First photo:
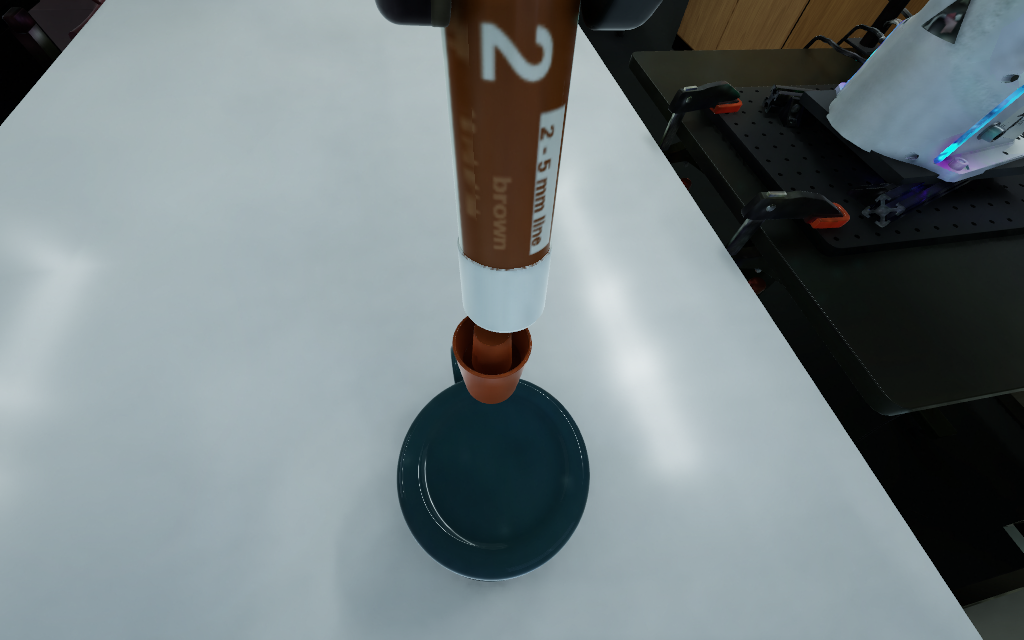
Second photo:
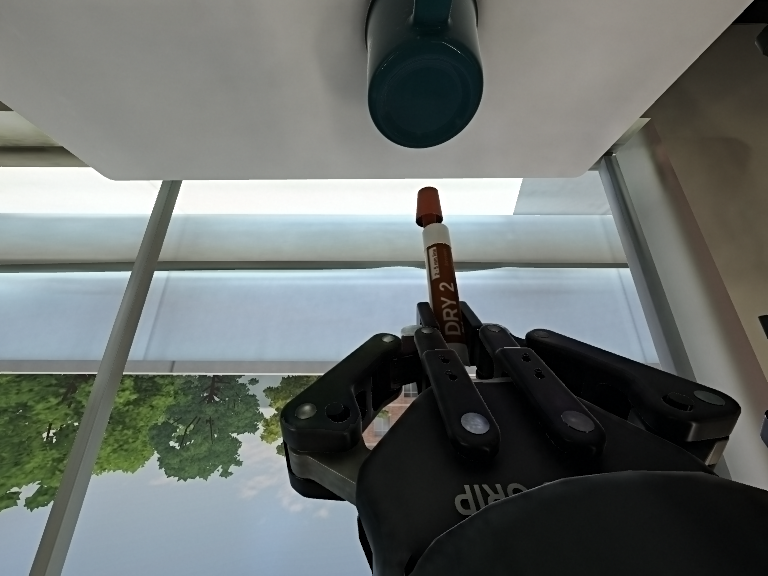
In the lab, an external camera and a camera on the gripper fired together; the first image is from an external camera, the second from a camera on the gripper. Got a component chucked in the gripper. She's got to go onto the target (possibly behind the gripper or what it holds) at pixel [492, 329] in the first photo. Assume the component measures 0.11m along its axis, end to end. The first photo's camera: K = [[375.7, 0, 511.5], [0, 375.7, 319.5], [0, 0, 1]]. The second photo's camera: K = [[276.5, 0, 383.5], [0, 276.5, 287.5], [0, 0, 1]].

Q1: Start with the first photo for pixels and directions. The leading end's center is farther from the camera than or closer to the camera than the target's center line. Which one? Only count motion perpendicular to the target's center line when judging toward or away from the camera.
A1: farther

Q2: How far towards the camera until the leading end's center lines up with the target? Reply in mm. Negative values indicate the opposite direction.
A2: +3.7

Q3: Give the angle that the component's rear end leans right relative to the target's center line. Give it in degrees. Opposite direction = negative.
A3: -2

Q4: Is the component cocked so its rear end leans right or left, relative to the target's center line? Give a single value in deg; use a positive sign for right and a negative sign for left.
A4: -2

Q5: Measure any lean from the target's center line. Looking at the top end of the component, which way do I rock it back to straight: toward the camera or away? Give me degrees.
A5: Toward the camera, 11°

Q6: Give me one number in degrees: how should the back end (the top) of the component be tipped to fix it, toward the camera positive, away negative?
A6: +11°

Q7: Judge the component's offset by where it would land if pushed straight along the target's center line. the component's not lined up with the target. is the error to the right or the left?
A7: to the right

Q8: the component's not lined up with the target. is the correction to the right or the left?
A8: to the left

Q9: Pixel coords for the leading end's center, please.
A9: (503,304)

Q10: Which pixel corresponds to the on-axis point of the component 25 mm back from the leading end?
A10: (506,199)

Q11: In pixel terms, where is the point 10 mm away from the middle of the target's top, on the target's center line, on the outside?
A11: (493,303)

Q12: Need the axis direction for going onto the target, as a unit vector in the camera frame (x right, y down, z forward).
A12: [-0.06, 0.53, 0.84]

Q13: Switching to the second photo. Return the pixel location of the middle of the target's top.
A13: (429,227)

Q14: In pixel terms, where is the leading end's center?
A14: (435,231)

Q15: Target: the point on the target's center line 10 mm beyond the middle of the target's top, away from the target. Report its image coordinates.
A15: (430,240)

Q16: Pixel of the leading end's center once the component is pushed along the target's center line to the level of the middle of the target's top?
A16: (434,225)

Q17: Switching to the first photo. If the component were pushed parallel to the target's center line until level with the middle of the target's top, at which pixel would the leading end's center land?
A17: (503,315)

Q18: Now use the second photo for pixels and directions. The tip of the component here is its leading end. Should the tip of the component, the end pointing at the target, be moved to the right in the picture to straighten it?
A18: Yes
